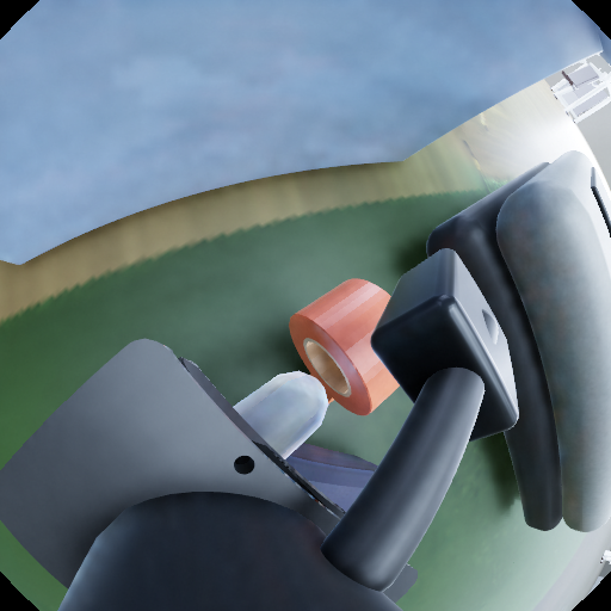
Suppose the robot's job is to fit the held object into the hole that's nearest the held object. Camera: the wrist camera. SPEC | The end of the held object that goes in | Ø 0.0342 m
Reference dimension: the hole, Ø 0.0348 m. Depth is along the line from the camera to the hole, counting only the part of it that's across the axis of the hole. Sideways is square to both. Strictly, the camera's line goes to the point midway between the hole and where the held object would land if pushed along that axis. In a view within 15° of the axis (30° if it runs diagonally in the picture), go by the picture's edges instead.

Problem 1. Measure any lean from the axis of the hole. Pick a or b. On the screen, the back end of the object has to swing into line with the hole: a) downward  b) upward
b
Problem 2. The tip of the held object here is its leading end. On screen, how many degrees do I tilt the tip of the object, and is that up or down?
3°, down
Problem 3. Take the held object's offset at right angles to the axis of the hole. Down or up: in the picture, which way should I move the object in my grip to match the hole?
up
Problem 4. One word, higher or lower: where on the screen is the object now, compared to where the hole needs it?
lower
